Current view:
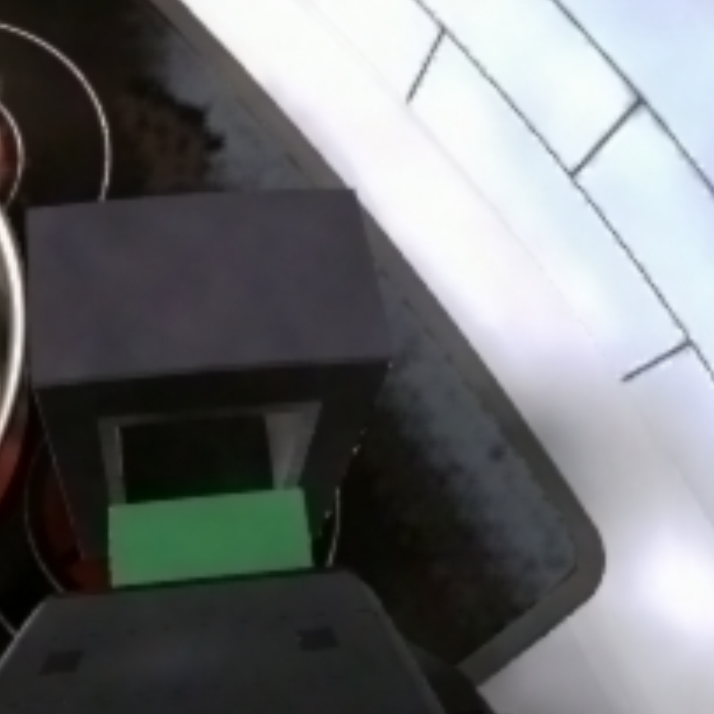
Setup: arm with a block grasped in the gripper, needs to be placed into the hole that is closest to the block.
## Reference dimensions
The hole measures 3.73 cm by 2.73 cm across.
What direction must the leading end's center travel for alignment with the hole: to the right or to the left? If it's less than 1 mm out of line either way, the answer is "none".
none
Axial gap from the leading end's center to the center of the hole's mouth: 16.2 mm
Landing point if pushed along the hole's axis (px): [202, 460]
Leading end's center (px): [213, 557]
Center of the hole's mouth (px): [206, 471]
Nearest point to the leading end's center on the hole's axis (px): [216, 566]
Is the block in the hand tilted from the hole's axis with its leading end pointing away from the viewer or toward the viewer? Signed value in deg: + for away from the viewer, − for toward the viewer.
9.1
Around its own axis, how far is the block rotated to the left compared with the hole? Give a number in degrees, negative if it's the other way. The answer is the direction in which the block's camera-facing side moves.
4.8
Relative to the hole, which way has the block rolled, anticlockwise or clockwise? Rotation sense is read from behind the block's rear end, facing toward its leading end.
Anticlockwise
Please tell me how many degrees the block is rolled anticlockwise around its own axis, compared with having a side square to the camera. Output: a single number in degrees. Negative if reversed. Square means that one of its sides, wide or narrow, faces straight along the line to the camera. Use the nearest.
1.2
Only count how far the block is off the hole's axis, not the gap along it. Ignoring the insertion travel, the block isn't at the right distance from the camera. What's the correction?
Move it farther from the camera.
